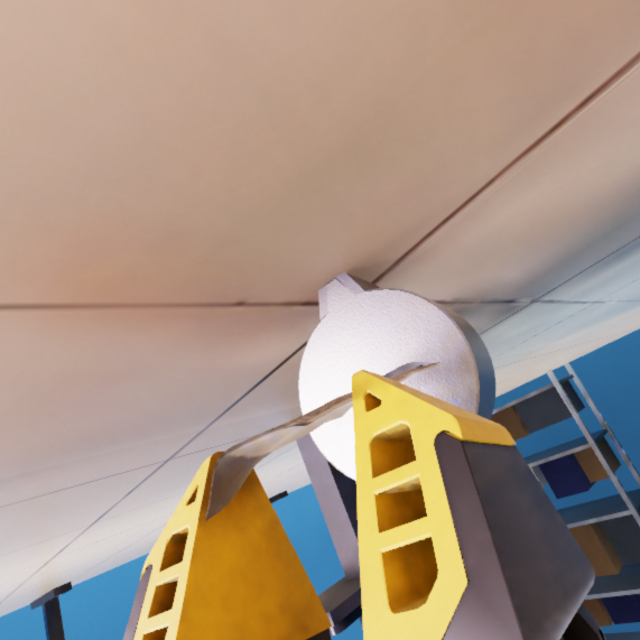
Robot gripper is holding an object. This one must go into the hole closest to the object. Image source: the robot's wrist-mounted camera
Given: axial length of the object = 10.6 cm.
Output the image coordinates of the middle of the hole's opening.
(378, 385)
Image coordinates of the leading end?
(387, 386)
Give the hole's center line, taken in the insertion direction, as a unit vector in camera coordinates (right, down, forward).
[0.49, 0.11, 0.87]
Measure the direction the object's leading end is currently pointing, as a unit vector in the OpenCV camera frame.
[0.43, -0.02, 0.90]
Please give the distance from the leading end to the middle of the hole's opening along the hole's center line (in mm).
9
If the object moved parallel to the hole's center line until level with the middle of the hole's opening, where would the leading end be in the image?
(394, 386)
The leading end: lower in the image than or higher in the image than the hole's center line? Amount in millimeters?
1 mm lower
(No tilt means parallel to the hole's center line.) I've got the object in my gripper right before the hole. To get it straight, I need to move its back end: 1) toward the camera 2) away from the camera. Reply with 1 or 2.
2
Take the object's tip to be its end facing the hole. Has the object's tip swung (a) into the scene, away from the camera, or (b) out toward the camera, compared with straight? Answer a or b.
a
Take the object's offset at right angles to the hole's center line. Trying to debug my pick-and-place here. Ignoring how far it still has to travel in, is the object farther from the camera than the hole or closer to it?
Closer
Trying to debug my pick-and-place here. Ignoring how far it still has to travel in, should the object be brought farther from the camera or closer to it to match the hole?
Farther
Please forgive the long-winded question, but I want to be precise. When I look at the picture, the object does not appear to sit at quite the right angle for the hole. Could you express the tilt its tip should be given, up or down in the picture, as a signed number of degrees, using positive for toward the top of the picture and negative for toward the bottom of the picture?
-8°
